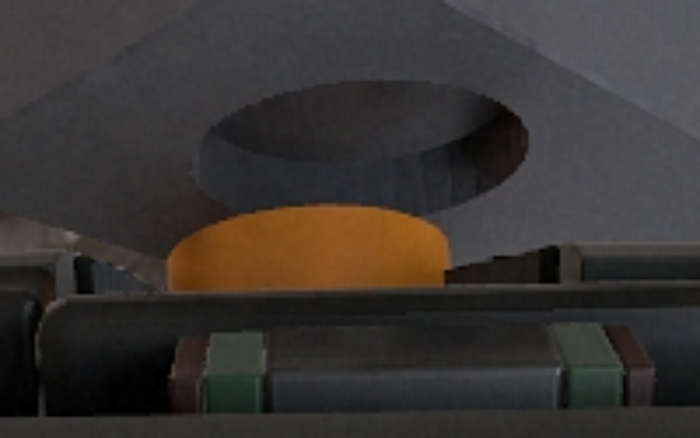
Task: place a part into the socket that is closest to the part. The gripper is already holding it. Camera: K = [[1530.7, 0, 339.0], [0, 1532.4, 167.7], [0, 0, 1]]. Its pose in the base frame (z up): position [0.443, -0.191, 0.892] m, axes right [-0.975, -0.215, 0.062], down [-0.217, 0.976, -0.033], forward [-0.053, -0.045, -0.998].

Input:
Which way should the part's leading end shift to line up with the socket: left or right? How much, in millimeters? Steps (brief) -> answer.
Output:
Leading end at (308, 259), socket at (360, 160)
Gap along the axis ≈ 5.0 mm
Pushed straight in, it lands at (305, 220)
Its miss has a component of 58.7 px left
Scale that way ≈ 8.77 px/mm
Offset = 58.7 / 8.77 = 6.7 mm
So: 6.7 mm right
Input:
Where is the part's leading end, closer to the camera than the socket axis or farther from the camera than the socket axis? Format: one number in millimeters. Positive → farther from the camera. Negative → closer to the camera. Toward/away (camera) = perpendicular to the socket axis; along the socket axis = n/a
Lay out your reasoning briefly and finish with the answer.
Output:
Leading end at (308, 259), socket at (360, 160)
Gap along the axis ≈ 5.0 mm
Pushed straight in, it lands at (305, 220)
Its miss has a component of 56.2 px farther from the camera
Scale that way ≈ 3.56 px/mm
Offset = 56.2 / 3.56 = 15.8 mm
So: 15.8
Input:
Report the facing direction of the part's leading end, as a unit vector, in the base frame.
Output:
[0.25, -0.89, -0.38]
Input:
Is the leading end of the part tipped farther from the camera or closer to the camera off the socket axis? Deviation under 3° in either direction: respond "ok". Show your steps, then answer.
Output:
If it were straight, the part would be seen about 69° from end-on
It's seen about 69° from end-on
Its rear end leans 69 - 69 = 0°
So: ok
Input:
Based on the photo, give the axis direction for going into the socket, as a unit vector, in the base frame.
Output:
[0.24, -0.89, -0.39]
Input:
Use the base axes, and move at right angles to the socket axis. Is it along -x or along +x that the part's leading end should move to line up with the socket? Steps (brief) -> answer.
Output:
Move right ≈ 6.7 mm, along [-0.96, -0.28, 0.06]
Move farther from the camera ≈ -15.8 mm, along [-0.16, 0.36, -0.92]
x: 6.7 × -0.96 + -15.8 × -0.16 = -3.9 mm
So: -x
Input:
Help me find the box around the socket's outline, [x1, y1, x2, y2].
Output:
[191, 79, 529, 225]
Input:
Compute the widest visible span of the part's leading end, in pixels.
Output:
281
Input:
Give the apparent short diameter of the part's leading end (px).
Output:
99
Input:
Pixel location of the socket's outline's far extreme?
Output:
(362, 225)
